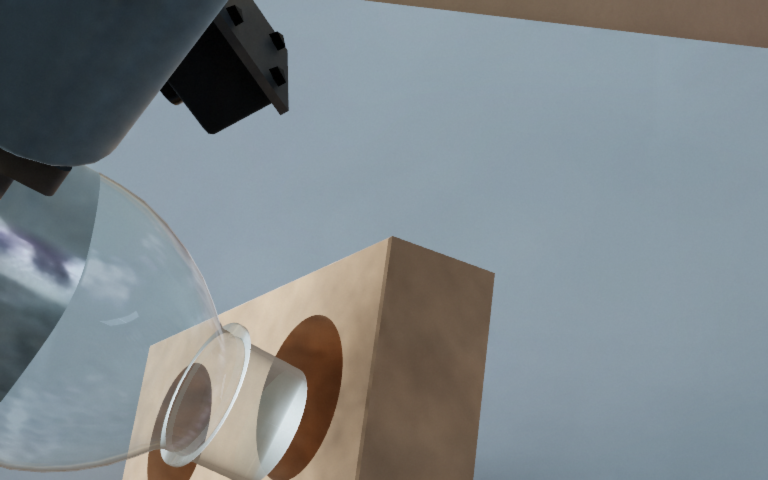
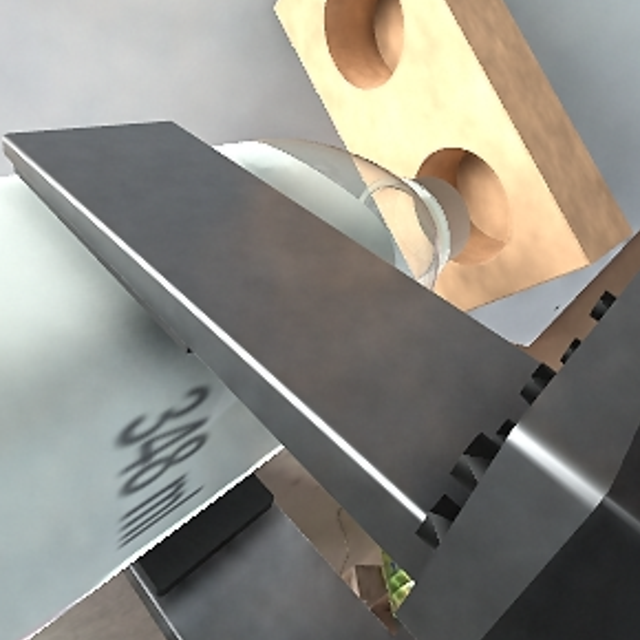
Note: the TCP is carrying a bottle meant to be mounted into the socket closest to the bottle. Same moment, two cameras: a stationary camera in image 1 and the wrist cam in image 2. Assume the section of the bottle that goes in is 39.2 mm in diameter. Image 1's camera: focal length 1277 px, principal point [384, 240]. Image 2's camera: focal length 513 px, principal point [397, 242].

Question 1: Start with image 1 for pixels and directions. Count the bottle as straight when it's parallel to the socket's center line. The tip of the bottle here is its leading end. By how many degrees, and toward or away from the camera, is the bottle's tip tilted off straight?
2 degrees, toward the camera.
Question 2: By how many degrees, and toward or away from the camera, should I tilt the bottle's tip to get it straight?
2 degrees, away from the camera.
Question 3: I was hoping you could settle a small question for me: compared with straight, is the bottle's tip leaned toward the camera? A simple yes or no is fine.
Yes
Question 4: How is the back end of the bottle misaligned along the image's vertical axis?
Tilted up
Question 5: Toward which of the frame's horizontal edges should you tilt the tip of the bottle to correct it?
Toward the top edge
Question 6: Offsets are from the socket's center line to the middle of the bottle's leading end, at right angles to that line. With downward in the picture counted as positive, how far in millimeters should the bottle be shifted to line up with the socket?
-9 mm
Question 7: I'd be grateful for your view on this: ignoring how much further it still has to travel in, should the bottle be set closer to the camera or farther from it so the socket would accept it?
farther
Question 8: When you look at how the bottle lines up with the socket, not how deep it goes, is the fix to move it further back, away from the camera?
Yes
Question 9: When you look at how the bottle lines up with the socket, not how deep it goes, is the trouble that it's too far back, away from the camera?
No
